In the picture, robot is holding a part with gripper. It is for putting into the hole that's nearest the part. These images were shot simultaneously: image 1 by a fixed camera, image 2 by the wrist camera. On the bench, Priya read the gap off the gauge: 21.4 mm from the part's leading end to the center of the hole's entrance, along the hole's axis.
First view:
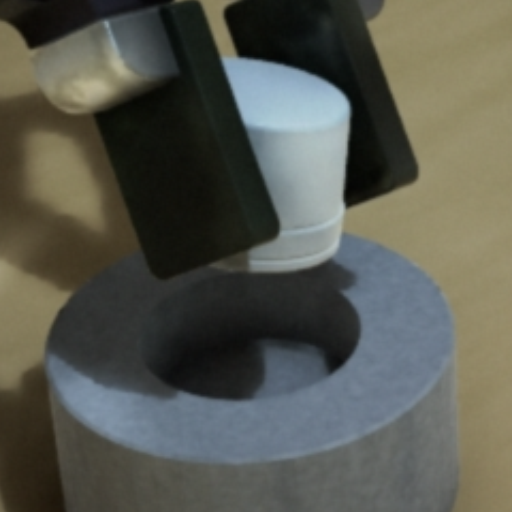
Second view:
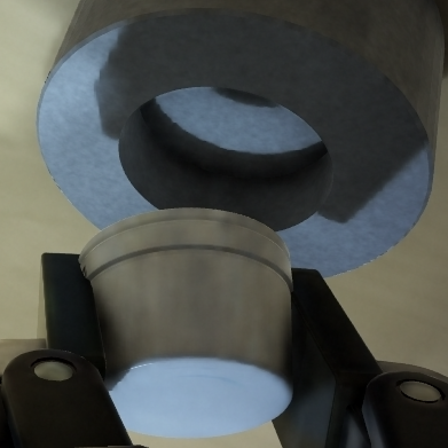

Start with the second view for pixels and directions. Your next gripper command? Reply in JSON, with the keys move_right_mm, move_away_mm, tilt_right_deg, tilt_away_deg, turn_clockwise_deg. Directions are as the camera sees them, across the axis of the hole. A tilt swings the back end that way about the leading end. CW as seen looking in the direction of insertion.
{"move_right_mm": 2.3, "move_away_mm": -0.7, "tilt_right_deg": -15, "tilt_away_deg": -5, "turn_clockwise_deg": 0}
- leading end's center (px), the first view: (234, 228)
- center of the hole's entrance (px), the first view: (249, 332)
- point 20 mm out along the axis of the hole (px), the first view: (239, 228)
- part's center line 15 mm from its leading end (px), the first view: (248, 139)
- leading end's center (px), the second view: (182, 264)
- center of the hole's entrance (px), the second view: (222, 166)
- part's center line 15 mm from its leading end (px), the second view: (186, 350)
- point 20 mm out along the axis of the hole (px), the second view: (198, 258)
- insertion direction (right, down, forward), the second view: [0.30, -0.74, 0.60]
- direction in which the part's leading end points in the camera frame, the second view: [0.04, -0.83, 0.56]
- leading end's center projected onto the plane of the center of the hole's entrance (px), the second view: (208, 165)
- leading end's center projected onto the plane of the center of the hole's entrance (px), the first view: (244, 341)

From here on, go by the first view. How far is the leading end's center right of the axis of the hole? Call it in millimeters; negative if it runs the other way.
-0.9

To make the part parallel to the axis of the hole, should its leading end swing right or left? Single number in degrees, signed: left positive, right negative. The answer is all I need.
-13

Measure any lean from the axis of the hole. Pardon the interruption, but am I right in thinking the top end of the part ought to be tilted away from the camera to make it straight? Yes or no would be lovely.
No
